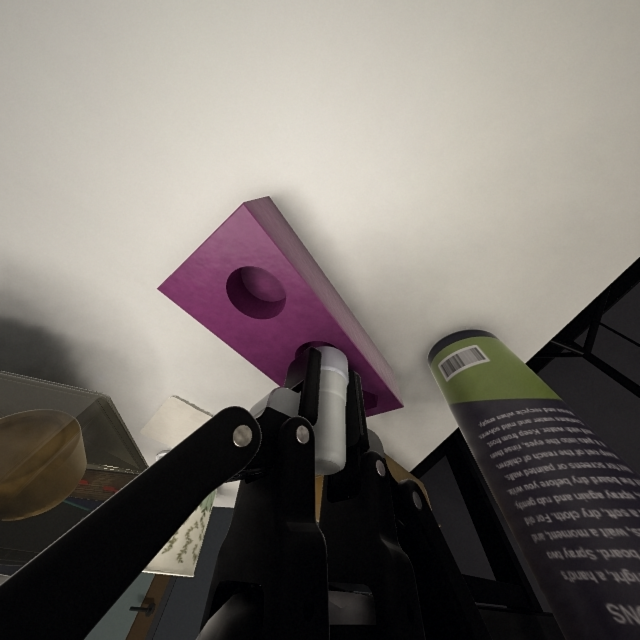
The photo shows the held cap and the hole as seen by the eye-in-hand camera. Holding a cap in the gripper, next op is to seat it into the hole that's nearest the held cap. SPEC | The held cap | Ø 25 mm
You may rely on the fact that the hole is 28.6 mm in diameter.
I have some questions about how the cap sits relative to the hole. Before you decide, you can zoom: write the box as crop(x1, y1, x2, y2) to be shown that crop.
crop(200, 290, 430, 520)
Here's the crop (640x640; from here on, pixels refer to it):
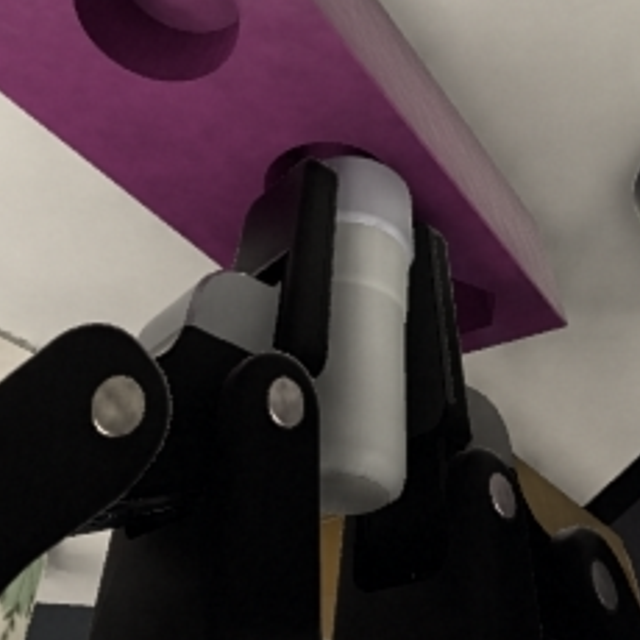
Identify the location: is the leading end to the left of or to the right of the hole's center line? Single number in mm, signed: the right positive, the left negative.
4.4
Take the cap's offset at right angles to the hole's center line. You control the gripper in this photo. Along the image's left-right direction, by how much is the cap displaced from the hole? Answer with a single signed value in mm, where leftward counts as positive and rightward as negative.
-4.4 mm
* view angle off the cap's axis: 49°
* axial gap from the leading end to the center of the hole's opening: 2.5 mm
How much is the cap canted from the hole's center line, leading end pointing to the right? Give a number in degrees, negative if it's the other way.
0
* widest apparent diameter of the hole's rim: 133 px
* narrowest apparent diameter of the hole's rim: 92 px
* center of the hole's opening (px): (329, 191)
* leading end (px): (349, 198)
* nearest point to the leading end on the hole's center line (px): (328, 200)
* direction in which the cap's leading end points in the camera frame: [0.07, -0.60, 0.80]
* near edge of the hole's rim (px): (332, 142)
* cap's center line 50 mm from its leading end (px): (334, 481)
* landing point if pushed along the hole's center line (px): (350, 189)
